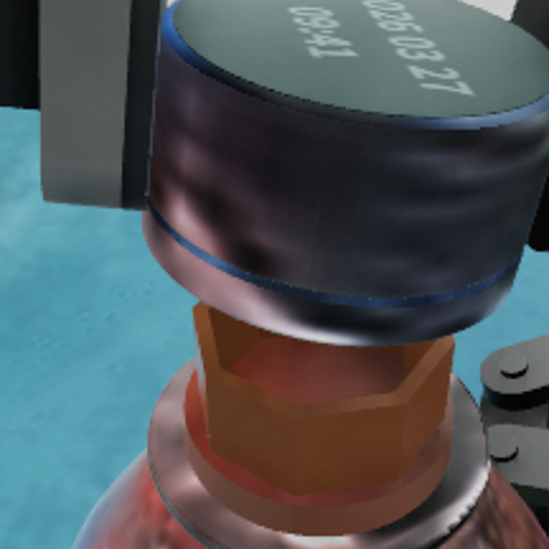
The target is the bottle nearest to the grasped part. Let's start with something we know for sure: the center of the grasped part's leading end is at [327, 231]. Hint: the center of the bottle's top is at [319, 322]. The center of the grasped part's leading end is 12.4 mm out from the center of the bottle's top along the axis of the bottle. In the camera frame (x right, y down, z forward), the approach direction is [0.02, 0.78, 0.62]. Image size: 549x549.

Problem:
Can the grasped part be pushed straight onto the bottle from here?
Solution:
No. Swing the grasped part's top 7° left and 4° toward the camera, pivoting on its bottom. Shift the grasped part 3.8 mm away from the camera. Then guide it straight on.
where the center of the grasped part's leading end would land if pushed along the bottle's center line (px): [322, 351]
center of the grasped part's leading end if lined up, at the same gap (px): [324, 204]
